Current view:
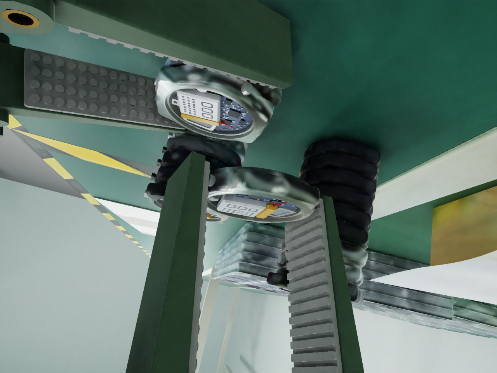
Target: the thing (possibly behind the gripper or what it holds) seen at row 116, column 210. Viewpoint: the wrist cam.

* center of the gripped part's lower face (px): x=257, y=186
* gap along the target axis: 25 mm
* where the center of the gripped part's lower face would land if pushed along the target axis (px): x=269, y=130
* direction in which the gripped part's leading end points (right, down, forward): [0.12, -0.94, 0.31]
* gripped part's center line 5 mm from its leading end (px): x=255, y=198

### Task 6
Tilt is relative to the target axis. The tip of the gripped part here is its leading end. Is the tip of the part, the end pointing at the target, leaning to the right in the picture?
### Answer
No
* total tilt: 6°
